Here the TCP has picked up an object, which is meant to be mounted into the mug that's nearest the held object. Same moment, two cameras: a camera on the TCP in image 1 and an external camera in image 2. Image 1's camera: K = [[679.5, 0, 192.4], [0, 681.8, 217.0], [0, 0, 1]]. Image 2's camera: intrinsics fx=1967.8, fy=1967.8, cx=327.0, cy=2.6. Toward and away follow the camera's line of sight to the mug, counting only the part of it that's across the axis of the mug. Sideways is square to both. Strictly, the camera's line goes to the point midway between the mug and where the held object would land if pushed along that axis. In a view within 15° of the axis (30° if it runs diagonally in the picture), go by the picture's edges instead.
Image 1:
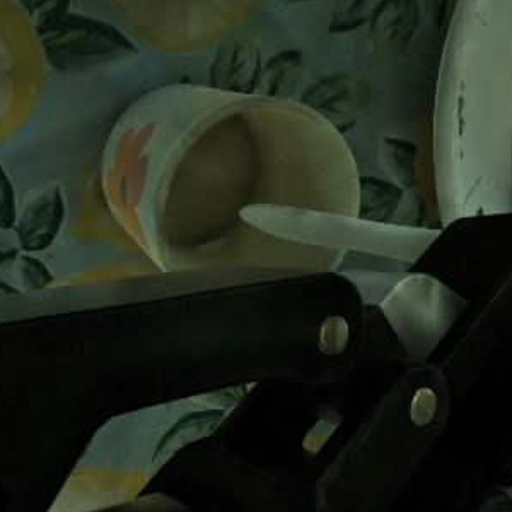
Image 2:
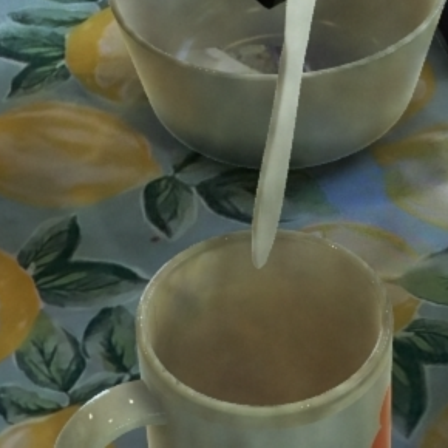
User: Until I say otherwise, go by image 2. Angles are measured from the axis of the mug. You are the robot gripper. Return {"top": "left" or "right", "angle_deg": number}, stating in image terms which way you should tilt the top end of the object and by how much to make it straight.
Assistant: {"top": "left", "angle_deg": 9}

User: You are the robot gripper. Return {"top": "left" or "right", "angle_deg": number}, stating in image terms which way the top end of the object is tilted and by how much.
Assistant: {"top": "right", "angle_deg": 9}

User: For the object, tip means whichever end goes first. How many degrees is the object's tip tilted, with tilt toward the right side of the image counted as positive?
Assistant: -9°

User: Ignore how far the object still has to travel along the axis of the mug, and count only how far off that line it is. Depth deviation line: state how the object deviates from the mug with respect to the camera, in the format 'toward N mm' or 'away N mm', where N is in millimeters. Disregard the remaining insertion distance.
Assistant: away 12.9 mm

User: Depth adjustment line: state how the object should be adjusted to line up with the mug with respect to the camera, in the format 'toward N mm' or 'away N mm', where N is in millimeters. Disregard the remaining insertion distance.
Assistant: toward 12.9 mm

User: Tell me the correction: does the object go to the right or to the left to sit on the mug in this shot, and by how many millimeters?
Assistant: To the right, 1.1 millimeters

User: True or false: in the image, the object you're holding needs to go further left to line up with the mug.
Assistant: False
